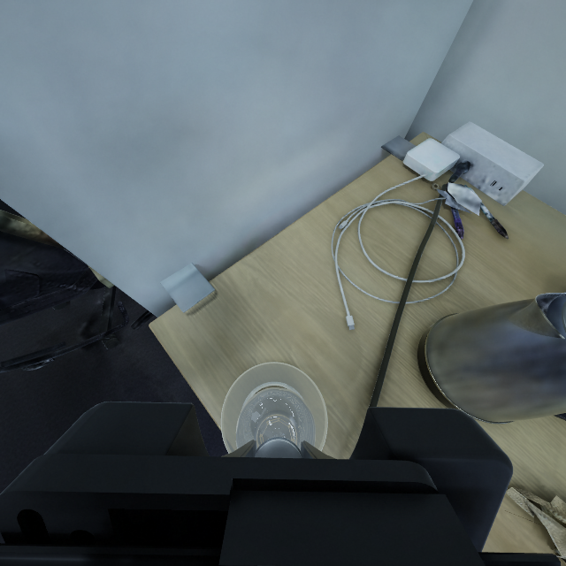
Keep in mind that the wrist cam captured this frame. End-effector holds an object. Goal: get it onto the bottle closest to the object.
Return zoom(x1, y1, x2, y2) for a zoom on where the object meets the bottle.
zoom(180, 370, 340, 530)
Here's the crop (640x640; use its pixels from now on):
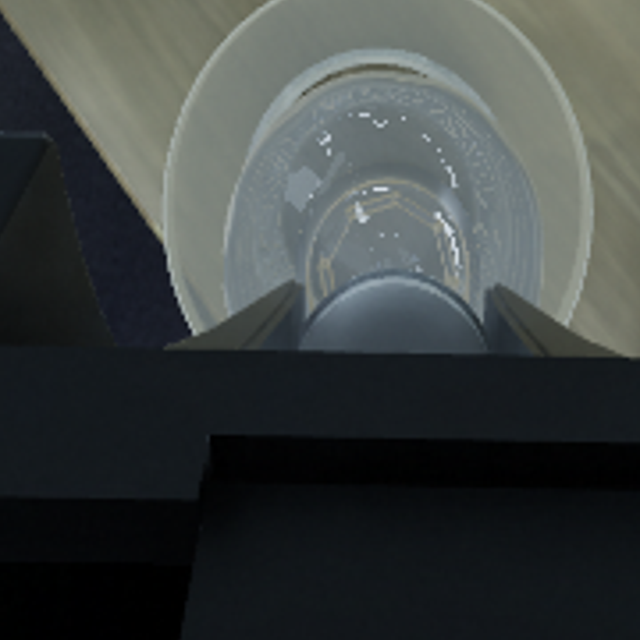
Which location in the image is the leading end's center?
(392, 398)
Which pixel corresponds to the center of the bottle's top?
(389, 275)
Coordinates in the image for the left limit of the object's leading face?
(281, 398)
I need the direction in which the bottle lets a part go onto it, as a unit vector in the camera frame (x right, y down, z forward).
[-0.04, 0.44, 0.90]
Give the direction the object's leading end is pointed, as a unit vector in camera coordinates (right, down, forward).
[-0.01, 0.49, 0.87]
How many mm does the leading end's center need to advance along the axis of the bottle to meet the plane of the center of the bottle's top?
Can't tell exactly when looking along the axis: about 6 to 25 mm. A side view would settle it.
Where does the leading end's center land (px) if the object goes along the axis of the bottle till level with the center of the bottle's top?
(390, 366)
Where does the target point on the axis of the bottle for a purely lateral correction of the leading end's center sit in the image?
(391, 293)
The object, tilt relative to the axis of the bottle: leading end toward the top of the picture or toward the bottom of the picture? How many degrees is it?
Hard to tell from this view: probably between 19 deg up and 16 deg down. A closer look or another angle would help.
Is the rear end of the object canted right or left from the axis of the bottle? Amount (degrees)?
Can't tell exactly from this view: somewhere between 11 deg left and 24 deg right. I'd look again from closer, or from another side.
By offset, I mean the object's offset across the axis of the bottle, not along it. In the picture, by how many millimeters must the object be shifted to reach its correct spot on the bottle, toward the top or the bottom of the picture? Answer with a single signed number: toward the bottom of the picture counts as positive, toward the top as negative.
-11.5 mm
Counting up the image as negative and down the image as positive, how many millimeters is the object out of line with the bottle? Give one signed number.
+11.5 mm
